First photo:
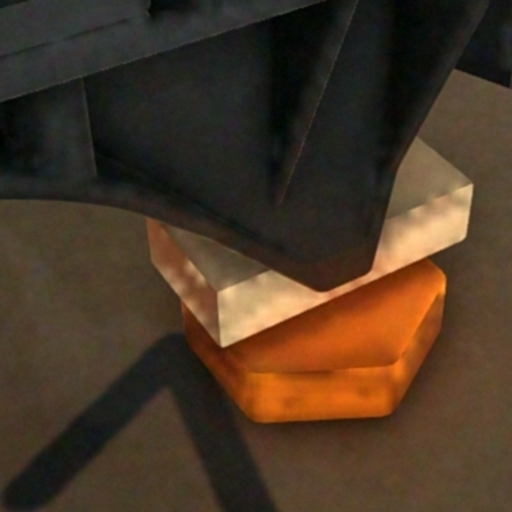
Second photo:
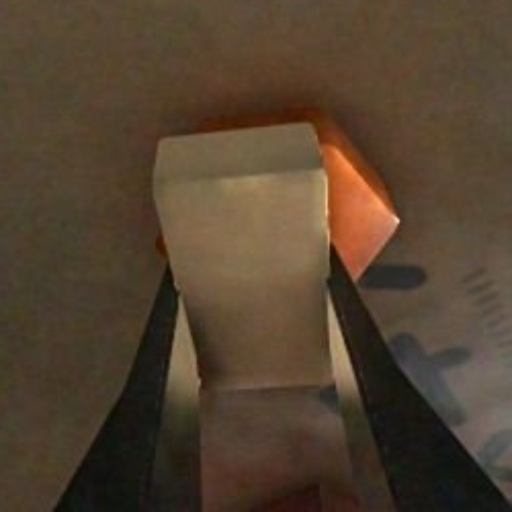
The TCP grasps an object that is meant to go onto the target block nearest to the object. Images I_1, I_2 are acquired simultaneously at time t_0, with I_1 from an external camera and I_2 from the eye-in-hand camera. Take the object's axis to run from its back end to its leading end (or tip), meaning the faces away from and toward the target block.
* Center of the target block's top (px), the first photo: (313, 282)
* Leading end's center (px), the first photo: (309, 251)
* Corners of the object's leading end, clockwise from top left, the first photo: (149, 263), (384, 167), (467, 240), (220, 351)
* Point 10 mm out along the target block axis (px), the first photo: (313, 244)
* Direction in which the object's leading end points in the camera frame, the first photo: [0.02, 0.70, 0.71]
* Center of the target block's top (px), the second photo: (274, 237)
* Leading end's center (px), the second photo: (249, 241)
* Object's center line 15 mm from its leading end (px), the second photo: (254, 298)
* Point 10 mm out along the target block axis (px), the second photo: (278, 272)
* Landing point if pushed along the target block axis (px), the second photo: (249, 230)
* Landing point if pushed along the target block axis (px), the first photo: (309, 262)
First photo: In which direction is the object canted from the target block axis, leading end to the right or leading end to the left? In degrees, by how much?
Left, 1°
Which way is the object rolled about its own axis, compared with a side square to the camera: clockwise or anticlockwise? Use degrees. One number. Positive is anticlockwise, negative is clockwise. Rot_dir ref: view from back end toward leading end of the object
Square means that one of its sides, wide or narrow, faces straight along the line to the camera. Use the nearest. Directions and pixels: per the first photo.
+33
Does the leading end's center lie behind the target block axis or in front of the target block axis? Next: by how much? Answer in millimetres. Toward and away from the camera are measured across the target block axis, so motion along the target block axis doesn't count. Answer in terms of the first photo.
Behind, 5.8 mm
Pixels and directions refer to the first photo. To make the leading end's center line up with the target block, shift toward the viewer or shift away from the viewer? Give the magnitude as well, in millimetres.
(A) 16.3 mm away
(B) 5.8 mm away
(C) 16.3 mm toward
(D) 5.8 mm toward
D
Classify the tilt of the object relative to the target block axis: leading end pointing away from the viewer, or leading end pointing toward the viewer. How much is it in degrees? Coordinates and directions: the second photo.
Away, 1°
